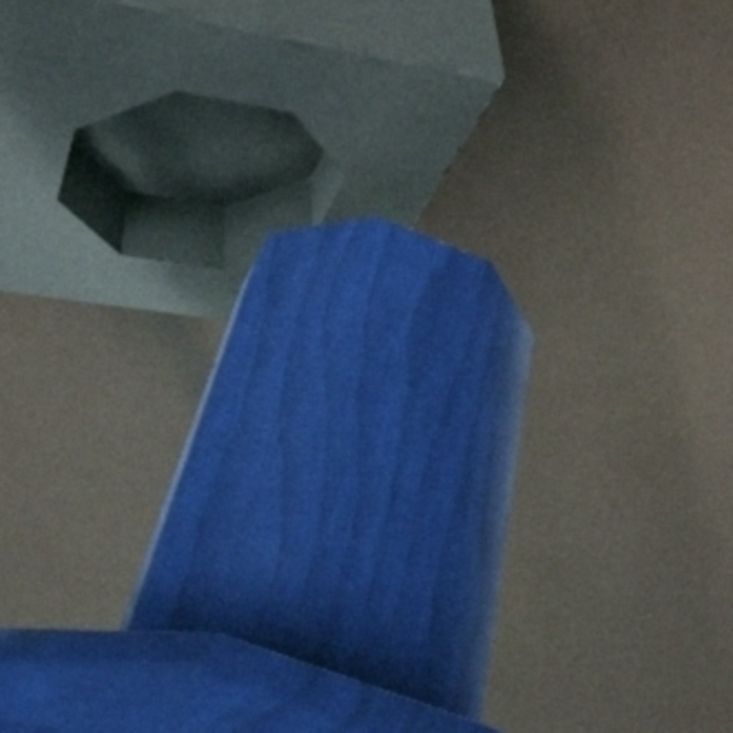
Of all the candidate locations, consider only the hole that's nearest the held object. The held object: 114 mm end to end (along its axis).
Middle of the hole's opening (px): [201, 188]
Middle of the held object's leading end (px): [384, 311]
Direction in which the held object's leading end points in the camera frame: [0.19, -0.69, 0.70]
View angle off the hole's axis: 51.8°
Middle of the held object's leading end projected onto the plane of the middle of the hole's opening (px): [375, 192]
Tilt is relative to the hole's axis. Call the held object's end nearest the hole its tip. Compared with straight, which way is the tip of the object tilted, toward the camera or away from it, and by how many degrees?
Away from the camera, 1.7°
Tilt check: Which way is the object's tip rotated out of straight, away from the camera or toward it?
The tip is rotated 1.7° away from the camera.
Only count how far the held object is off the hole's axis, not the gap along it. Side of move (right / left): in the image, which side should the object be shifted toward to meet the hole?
Left
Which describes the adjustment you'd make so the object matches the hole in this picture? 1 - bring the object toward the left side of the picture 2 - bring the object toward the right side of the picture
1
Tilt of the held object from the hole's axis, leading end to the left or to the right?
Right
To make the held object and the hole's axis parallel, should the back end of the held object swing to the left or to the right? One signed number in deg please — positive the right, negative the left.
15.4
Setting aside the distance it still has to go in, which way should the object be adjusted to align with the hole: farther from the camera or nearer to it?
Nearer
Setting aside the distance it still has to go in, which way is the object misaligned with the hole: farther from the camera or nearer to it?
Farther
